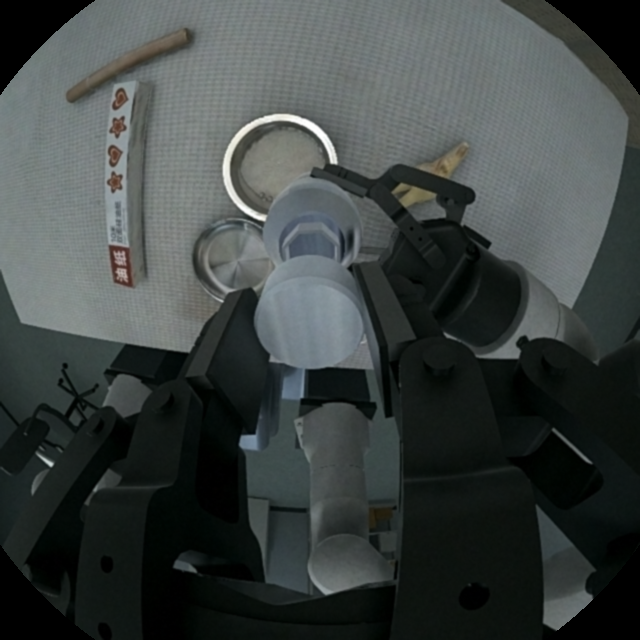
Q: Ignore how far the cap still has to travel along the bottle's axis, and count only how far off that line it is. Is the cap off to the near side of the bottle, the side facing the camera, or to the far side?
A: far
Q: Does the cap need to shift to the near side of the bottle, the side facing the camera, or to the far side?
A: near
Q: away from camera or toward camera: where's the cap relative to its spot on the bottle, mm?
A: away from camera, 2.3 mm
